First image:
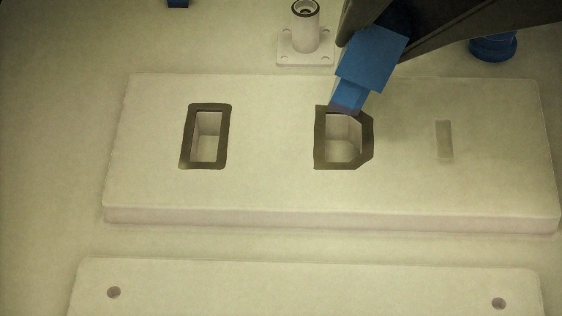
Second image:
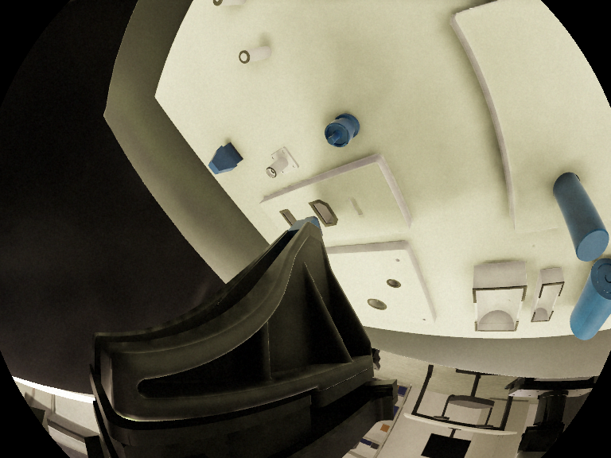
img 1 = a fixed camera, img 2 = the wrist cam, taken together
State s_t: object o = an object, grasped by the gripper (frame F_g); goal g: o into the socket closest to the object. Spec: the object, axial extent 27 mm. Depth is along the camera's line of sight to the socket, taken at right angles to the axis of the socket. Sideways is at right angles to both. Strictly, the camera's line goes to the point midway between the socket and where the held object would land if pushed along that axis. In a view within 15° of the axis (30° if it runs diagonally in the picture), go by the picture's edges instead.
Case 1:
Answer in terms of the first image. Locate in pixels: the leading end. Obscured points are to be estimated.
[345, 98]
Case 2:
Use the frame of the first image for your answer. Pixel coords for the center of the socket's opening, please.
[343, 136]
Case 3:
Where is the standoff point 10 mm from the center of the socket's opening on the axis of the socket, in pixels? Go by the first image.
[344, 110]
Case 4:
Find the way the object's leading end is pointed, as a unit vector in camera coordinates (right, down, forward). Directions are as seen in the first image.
[-0.35, 0.76, 0.55]
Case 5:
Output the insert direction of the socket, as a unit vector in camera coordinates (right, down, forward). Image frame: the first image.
[0.02, 0.66, 0.75]
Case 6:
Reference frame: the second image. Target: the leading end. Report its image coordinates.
[315, 227]
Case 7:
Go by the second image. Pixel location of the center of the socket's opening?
[324, 213]
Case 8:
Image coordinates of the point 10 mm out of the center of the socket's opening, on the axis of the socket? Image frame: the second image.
[318, 222]
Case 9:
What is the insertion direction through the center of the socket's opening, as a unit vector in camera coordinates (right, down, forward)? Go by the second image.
[0.49, -0.67, 0.56]
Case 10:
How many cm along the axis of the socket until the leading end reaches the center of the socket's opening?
1.49 cm
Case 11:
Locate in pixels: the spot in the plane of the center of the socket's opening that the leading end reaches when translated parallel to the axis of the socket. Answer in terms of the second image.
[324, 213]
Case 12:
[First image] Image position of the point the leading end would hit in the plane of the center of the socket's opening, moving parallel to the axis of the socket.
[344, 137]
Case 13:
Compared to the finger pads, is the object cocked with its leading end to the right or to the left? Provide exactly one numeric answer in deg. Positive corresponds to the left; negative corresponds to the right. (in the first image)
1
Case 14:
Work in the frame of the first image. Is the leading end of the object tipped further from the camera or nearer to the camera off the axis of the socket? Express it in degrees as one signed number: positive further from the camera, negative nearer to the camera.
-14
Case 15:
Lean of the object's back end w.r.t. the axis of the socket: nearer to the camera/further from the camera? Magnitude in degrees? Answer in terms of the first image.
14° further
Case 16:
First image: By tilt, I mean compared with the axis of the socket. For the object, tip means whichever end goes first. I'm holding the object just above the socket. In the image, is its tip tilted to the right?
No
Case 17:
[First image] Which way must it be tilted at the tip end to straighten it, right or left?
right
